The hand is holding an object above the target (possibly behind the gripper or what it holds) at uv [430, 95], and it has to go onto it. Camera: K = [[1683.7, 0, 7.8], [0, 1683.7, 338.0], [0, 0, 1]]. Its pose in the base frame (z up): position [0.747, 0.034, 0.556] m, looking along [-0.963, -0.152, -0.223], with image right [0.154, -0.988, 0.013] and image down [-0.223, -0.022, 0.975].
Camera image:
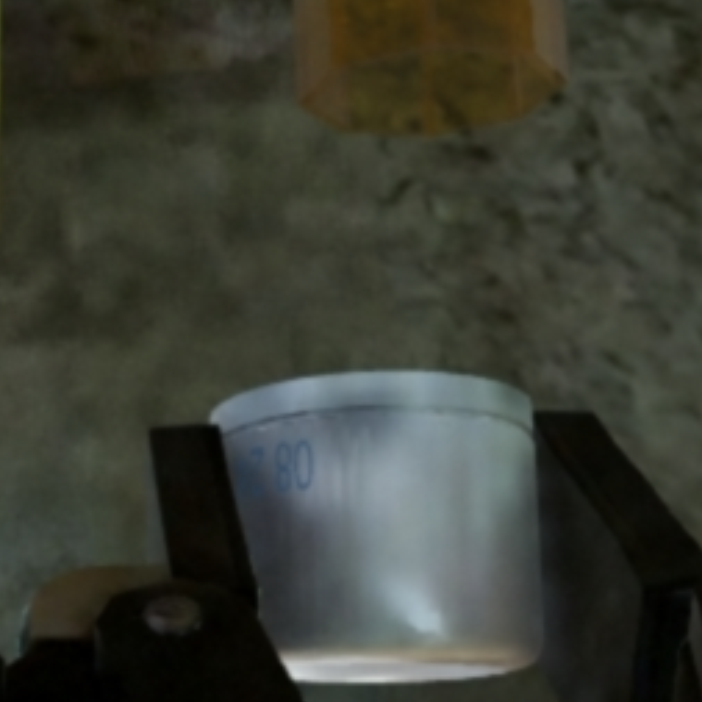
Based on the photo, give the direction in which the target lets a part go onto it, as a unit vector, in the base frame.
[0.00, 0.00, -1.00]

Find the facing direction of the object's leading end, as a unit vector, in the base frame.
[-0.07, -0.04, -1.00]

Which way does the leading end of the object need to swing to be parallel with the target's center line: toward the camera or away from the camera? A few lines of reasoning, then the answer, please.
If it were straight, the object would be seen about 80° from end-on
It's seen about 75° from end-on
Its rear end leans 80 - 75 = 5° toward the camera, so its leading end points away from the camera
=> Toward

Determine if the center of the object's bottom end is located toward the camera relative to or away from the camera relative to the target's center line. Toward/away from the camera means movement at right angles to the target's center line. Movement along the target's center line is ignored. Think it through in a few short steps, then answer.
Leading end at [368, 414], target at [430, 95]
Gap along the axis ≈ 30.1 mm
Pushed straight on, it lands at [350, 123]
Its miss has a component of 19.7 px away from the camera
Scale that way ≈ 3.45 px/mm
Offset = 19.7 / 3.45 = 5.7 mm
=> Away

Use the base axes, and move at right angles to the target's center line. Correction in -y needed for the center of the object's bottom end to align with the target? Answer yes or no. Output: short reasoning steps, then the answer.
Move right ≈ 8.0 mm, along [0.38, -0.92, 0.00]
Move away from the camera ≈ -5.7 mm, along [-0.92, -0.38, 0.00]
y: 8.0 × -0.92 + -5.7 × -0.38 = -5.2 mm
=> Yes

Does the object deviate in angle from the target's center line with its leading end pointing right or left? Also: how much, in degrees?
0°

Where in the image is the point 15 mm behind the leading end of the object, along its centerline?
[375, 567]

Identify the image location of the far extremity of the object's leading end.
[373, 451]

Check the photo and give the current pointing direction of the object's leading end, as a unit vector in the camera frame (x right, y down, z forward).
[0.01, -0.95, 0.30]

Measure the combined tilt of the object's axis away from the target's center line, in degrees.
5°
